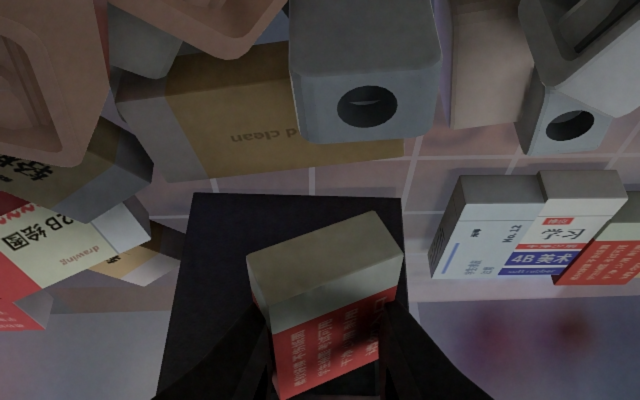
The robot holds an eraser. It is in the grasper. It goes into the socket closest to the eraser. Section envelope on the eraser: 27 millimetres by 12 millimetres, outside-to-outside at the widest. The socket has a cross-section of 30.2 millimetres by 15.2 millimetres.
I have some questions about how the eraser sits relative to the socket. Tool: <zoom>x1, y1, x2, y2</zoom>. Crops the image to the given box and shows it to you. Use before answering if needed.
<zoom>240, 190, 450, 400</zoom>
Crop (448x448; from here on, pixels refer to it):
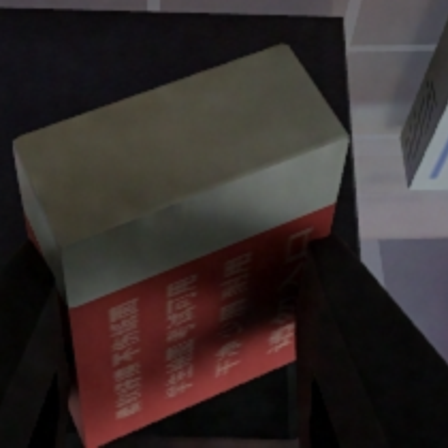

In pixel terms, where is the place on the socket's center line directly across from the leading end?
(170, 359)

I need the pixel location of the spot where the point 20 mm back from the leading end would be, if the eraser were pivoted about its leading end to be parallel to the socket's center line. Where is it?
(180, 295)

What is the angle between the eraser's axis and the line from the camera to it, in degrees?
25

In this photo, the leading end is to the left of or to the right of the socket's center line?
right

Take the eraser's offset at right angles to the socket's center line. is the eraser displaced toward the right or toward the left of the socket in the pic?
toward the right

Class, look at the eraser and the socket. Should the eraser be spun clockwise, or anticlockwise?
clockwise

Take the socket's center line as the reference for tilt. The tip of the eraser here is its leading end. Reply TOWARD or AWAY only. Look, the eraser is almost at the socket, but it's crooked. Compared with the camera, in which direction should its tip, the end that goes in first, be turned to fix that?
AWAY

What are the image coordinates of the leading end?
(176, 358)

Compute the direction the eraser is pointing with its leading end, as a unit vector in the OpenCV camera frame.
[0.00, 0.65, 0.76]

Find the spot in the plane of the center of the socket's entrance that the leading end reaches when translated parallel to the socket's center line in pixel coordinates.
(176, 369)

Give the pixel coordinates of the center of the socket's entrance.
(169, 370)

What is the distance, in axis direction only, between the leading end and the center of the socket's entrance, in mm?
4.1

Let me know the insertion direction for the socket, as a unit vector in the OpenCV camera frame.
[-0.01, 0.56, 0.83]

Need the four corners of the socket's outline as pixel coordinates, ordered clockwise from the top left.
(46, 304), (295, 311), (300, 440), (35, 432)

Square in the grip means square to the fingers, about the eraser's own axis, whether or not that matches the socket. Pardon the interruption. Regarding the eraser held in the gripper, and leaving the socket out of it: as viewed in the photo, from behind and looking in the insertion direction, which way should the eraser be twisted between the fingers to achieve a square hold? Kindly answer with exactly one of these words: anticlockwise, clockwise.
clockwise

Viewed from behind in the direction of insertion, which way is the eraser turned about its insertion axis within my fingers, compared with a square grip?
Anticlockwise
